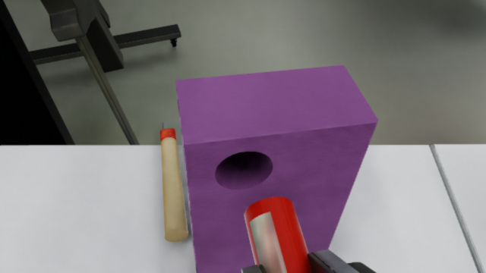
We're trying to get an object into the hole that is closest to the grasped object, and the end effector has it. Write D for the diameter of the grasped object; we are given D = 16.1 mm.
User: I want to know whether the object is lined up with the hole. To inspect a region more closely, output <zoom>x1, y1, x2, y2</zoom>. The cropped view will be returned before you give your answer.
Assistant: <zoom>150, 53, 370, 273</zoom>
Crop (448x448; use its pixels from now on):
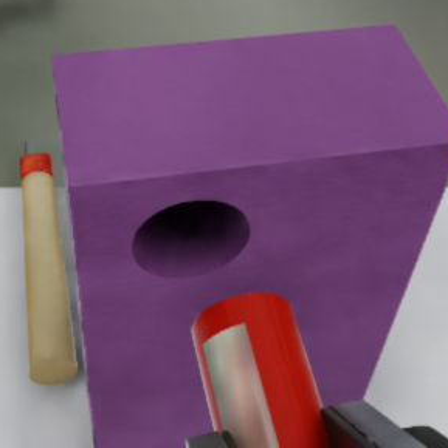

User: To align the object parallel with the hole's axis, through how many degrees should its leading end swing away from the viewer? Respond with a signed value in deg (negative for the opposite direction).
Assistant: 4

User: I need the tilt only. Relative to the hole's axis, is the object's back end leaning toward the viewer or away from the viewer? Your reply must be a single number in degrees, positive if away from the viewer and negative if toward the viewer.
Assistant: 4

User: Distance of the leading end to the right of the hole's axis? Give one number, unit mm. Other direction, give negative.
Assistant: 4.5

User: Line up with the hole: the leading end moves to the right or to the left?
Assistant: left
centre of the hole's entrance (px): (191,241)
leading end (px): (241,319)
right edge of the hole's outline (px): (250,225)
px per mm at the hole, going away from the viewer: 3.6
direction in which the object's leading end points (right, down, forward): [-0.20, -0.76, 0.62]
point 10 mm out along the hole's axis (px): (203,288)

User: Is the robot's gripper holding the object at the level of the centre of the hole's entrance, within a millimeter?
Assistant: no
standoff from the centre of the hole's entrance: 17.1 mm
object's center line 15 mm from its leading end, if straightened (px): (265,404)
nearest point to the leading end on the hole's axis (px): (212,324)
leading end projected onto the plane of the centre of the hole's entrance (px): (217,236)
